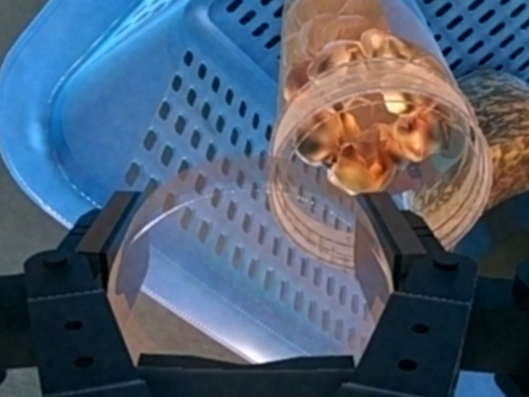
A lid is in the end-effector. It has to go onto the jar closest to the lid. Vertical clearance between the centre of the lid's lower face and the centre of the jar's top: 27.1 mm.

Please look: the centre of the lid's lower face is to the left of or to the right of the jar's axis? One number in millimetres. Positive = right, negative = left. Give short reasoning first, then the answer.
Leading end at [250, 278], jar at [382, 190]
Gap along the axis ≈ 27.1 mm
Pushed straight on, it lands at [258, 200]
Its miss has a component of 124.8 px left
Scale that way ≈ 4.18 px/mm
Offset = 124.8 / 4.18 = 29.9 mm
=> -29.9
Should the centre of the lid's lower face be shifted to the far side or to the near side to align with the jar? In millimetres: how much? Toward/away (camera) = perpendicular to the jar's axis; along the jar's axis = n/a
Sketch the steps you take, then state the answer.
Leading end at [250, 278], jar at [382, 190]
Gap along the axis ≈ 27.1 mm
Pushed straight on, it lands at [258, 200]
Its miss has a component of 4.5 px to the far side
Scale that way ≈ 3.34 px/mm
Offset = 4.5 / 3.34 = 1.3 mm
=> 1.3 mm to the near side
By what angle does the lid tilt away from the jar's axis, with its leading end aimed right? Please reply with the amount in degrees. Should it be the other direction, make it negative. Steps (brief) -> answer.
Leading end at [250, 278]
10 mm back along its center line: [250, 303]
If it were straight, that would be at [247, 313]
The difference has a component of 4.4 px right
At about 5.12 px/mm, that's 4.4 / 5.12 = 0.9 mm
Its tail end leans asin(0.9 / 10) = 5° that way, so its leading end points left
=> -5
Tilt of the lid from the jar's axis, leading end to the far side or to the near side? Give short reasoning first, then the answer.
Leading end at [250, 278]
10 mm back along its center line: [250, 303]
If it were straight, that would be at [247, 313]
The difference has a component of 8.6 px to the near side
At about 3.5 px/mm, that's 8.6 / 3.5 = 2.5 mm
Its tail end leans asin(2.5 / 10) = 14° that way, so its leading end points to the far side
=> far side
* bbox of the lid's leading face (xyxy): [120, 154, 380, 380]
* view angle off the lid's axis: 30°
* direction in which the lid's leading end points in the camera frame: [0.03, -0.22, 0.97]
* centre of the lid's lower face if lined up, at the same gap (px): [395, 267]
